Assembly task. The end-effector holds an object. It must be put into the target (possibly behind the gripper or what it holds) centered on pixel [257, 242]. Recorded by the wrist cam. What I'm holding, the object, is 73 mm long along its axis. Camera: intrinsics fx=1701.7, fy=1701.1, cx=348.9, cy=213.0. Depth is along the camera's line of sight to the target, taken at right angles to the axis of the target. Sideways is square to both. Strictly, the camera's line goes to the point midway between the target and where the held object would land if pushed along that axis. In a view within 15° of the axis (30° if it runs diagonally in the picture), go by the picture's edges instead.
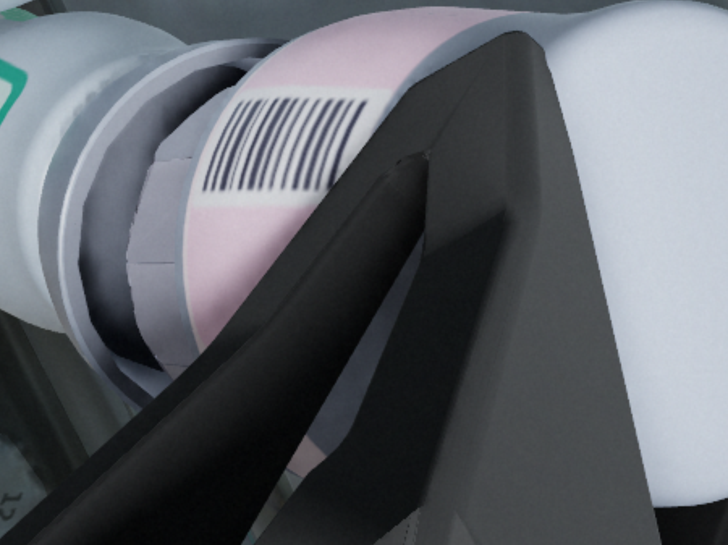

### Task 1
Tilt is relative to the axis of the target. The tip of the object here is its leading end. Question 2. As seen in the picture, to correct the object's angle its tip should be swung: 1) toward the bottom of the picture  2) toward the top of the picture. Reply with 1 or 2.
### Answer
2

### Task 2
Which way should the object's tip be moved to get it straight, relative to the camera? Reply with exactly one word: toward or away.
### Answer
away
